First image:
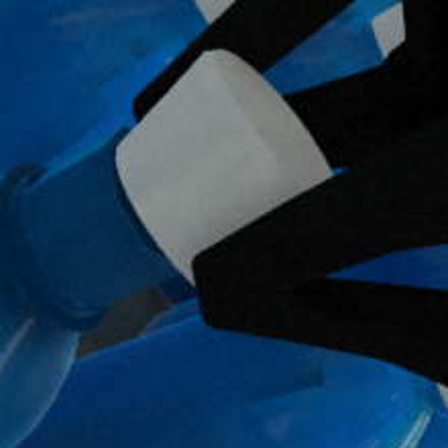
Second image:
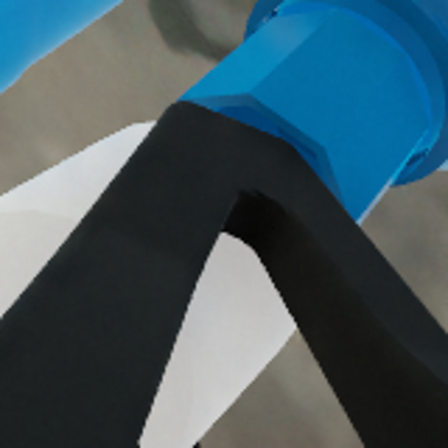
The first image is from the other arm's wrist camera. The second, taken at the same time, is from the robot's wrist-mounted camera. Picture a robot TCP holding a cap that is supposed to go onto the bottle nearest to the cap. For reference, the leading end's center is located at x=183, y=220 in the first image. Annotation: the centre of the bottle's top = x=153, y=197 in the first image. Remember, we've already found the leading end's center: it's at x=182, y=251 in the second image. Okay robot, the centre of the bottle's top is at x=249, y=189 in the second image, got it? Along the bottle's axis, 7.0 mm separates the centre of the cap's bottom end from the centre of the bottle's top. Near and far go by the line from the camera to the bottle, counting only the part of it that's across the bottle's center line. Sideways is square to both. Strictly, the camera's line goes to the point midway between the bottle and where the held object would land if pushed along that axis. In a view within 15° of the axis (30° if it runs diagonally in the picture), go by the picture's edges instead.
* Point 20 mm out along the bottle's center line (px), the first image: x=240, y=153
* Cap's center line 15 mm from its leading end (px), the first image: x=244, y=164
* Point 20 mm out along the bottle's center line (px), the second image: x=143, y=296
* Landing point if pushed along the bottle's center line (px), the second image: x=216, y=217
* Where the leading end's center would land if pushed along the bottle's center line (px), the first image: x=153, y=234
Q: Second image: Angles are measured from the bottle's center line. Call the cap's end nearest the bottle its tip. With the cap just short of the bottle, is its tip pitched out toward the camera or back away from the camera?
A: Back away from the camera
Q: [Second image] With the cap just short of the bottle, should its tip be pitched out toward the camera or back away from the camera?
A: Out toward the camera
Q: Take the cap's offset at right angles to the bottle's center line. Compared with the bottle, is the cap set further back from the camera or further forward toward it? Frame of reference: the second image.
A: Further back
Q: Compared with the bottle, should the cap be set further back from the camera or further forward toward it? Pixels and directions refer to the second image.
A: Further forward
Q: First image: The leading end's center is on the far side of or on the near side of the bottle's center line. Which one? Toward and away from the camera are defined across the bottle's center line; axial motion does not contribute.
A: Near side
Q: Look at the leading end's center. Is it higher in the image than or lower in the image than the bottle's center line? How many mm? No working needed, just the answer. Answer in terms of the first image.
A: Lower, 5.2 mm
